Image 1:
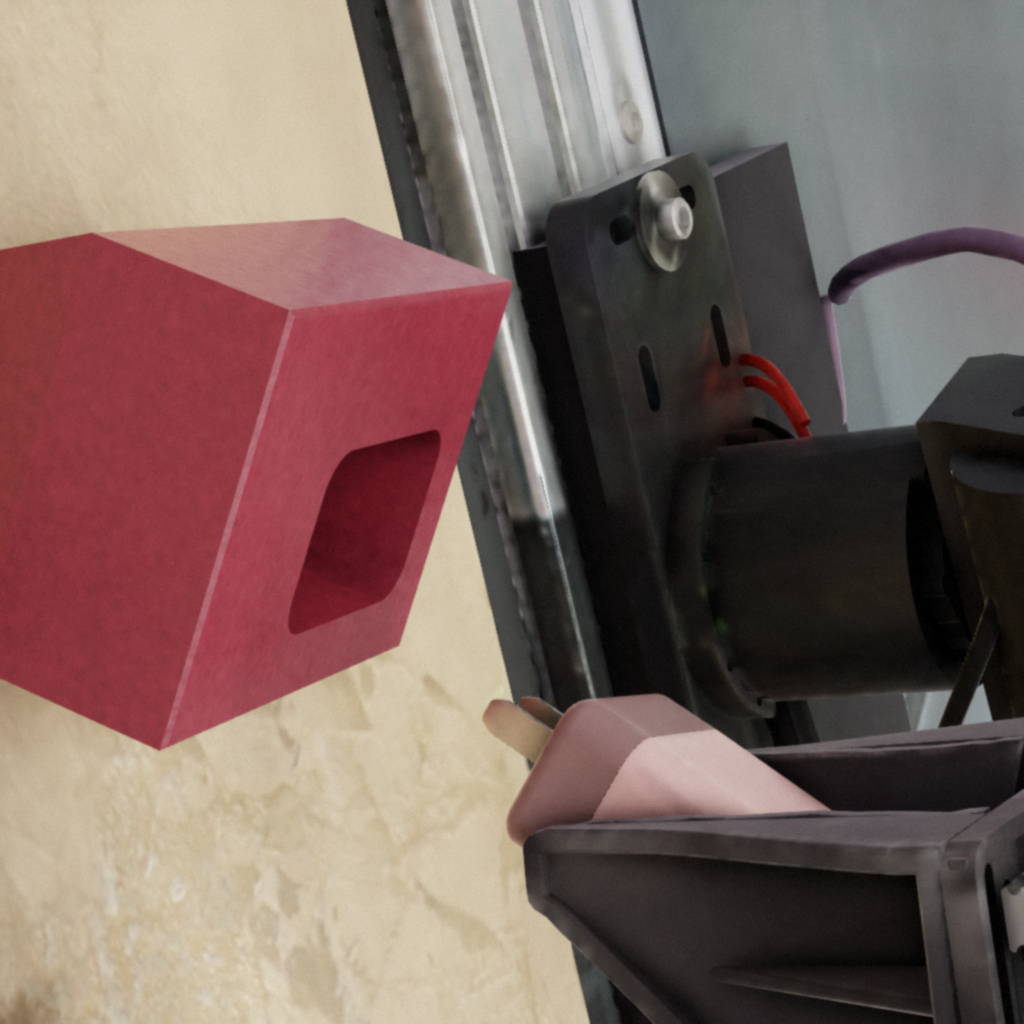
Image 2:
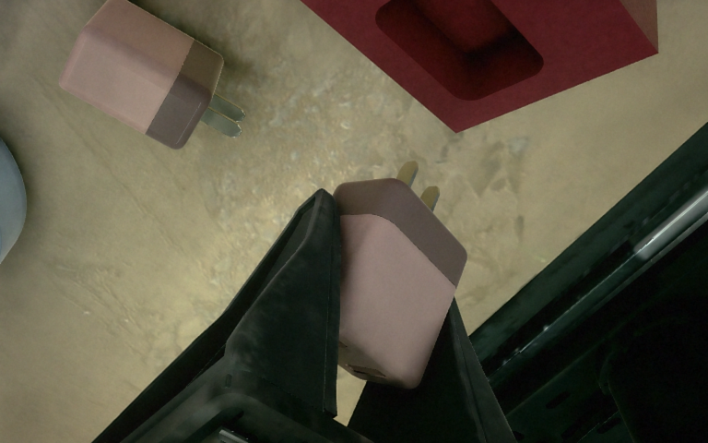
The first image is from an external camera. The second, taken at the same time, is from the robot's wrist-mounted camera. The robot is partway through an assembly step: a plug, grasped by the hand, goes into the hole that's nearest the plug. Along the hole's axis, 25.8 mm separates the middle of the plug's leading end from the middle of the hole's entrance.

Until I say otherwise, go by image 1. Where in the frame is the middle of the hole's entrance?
(367, 529)
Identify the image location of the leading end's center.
(503, 706)
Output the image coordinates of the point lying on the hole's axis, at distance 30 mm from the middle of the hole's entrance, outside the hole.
(530, 597)
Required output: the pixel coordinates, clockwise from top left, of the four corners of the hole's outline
(336, 454), (448, 425), (395, 595), (279, 641)
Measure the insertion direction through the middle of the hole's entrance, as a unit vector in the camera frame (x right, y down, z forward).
[-0.89, -0.36, 0.29]
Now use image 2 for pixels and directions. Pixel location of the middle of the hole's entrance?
(459, 42)
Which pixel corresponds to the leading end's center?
(423, 174)
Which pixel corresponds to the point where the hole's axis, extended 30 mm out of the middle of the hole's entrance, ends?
(446, 126)
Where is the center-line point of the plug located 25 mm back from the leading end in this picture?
(394, 242)
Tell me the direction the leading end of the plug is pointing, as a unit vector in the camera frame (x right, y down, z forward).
[0.38, -0.82, 0.42]
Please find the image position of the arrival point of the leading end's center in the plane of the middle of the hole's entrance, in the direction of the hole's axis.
(434, 109)
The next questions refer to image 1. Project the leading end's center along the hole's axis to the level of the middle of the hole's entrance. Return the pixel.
(370, 650)
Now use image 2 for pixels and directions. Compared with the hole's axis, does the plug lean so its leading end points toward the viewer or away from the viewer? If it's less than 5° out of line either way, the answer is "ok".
ok
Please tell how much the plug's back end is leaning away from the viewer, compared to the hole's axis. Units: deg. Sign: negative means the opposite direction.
1
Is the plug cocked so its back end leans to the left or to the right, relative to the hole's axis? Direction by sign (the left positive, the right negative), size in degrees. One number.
11
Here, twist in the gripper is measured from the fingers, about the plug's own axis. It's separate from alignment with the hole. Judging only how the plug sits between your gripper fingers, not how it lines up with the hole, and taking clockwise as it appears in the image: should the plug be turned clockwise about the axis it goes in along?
No
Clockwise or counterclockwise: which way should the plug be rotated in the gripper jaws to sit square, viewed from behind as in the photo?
Counterclockwise
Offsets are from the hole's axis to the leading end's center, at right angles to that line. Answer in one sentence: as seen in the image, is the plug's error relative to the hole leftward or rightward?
Its error is leftward.
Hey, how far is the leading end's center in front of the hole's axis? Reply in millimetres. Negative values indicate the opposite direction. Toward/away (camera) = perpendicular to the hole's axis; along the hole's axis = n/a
-32
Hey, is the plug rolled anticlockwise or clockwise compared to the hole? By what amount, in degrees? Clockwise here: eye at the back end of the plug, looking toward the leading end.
7° clockwise
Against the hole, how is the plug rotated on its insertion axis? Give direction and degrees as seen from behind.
Clockwise 7°
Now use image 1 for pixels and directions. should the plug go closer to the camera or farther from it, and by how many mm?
closer to the camera, 26 mm
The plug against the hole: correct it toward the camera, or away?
toward the camera
